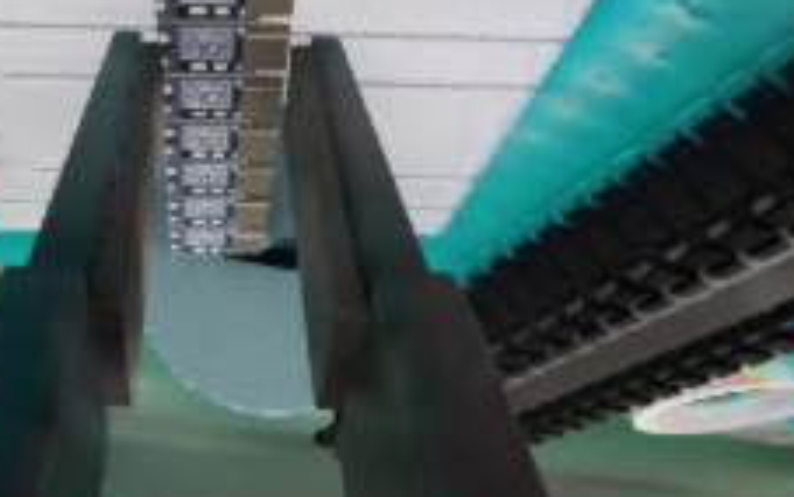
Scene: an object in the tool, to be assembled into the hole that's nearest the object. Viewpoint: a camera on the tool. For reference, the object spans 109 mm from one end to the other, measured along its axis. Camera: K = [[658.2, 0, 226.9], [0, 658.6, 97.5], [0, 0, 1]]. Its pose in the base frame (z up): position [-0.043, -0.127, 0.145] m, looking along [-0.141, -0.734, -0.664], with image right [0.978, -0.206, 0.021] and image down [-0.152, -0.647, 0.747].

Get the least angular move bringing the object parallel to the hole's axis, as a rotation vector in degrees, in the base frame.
[27, -6, -5]

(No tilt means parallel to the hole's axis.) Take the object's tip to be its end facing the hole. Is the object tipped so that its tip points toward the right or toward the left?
Its tip points toward the right.

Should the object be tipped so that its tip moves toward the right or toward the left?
Its tip should move toward the left.

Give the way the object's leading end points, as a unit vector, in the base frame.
[-0.22, -0.98, 0.03]

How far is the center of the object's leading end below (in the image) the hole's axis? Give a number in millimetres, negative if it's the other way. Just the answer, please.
-0.2

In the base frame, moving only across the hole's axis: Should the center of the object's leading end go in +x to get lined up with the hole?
Yes

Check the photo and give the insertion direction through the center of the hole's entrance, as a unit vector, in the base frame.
[-0.29, -0.86, -0.43]

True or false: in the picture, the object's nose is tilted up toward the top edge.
False

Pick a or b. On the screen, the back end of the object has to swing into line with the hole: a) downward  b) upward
a

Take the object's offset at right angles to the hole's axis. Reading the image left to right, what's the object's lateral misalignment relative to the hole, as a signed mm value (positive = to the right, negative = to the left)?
-13.1 mm

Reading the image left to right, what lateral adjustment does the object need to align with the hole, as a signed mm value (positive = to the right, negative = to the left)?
+13.1 mm
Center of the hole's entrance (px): [275, 253]
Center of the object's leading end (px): [216, 252]
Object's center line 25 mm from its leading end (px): [216, 184]
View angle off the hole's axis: 11°
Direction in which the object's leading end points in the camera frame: [-0.01, 0.69, 0.73]

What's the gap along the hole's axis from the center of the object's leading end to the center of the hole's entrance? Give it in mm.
Hard to tell from nearly end-on: probably 0 to 13 mm. A side view would settle it.
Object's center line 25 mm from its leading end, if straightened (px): [230, 244]
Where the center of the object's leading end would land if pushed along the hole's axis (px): [216, 252]
